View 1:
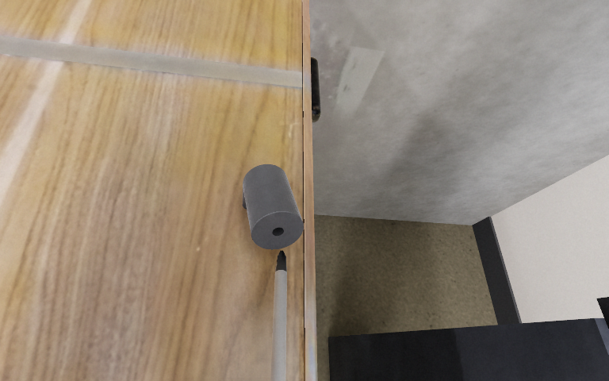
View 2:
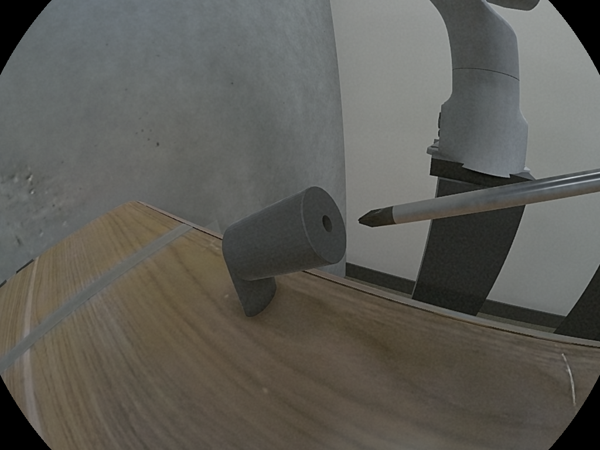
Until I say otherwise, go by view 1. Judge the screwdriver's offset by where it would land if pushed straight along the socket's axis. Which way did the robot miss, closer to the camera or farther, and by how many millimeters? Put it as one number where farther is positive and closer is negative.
+2.6 mm
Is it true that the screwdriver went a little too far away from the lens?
Yes
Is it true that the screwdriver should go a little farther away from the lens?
No
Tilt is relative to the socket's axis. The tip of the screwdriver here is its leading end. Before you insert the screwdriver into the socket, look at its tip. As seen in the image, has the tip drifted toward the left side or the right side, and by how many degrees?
The right side, 13 degrees
